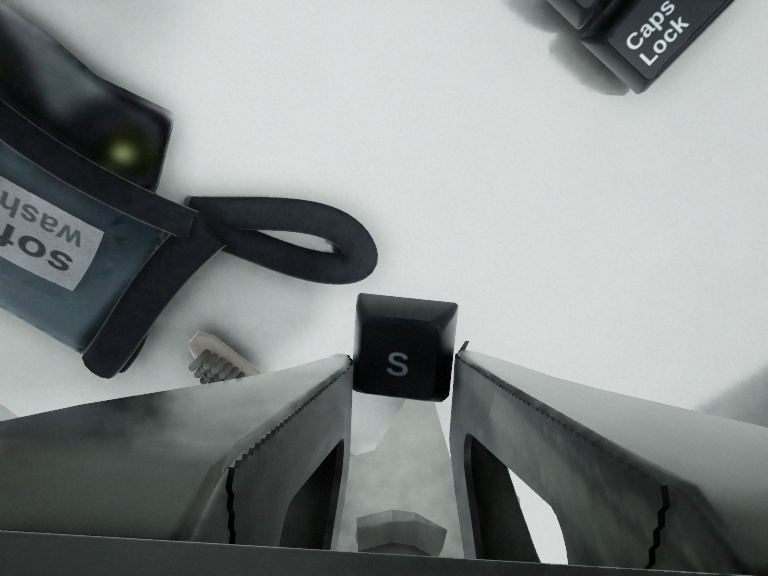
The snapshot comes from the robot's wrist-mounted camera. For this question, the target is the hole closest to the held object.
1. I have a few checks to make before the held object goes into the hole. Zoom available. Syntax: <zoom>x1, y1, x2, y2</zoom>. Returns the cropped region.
<zoom>180, 166, 590, 576</zoom>
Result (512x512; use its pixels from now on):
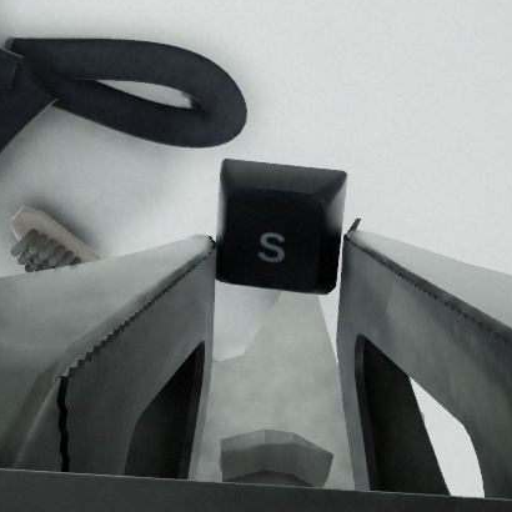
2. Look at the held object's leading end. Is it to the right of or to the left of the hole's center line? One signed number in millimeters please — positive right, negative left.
-0.6
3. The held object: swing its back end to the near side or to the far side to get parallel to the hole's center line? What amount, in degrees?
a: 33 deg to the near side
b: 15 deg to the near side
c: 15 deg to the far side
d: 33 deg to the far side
b
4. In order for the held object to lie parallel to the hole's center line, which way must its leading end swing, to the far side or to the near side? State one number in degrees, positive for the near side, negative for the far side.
-15
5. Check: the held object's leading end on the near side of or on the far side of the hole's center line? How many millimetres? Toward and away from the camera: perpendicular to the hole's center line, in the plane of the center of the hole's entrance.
Far side, 2.0 mm
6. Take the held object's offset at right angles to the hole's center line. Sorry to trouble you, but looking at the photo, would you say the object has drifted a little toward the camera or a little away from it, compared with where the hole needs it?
away
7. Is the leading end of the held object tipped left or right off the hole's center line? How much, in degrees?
Left, 4 deg
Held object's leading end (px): (272, 290)
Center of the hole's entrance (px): (273, 462)
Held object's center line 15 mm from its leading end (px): (280, 190)
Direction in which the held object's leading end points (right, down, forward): [-0.07, 0.97, 0.23]
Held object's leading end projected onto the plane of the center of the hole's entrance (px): (270, 452)
